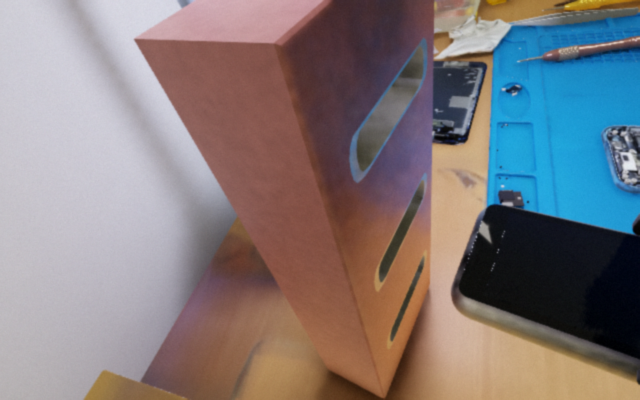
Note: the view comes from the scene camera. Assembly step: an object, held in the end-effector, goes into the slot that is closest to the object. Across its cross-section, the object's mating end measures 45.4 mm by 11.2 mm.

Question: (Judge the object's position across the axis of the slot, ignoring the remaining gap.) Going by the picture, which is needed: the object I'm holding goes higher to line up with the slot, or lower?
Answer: higher
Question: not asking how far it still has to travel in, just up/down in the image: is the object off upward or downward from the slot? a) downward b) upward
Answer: a
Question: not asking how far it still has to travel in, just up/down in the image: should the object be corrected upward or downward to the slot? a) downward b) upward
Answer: b
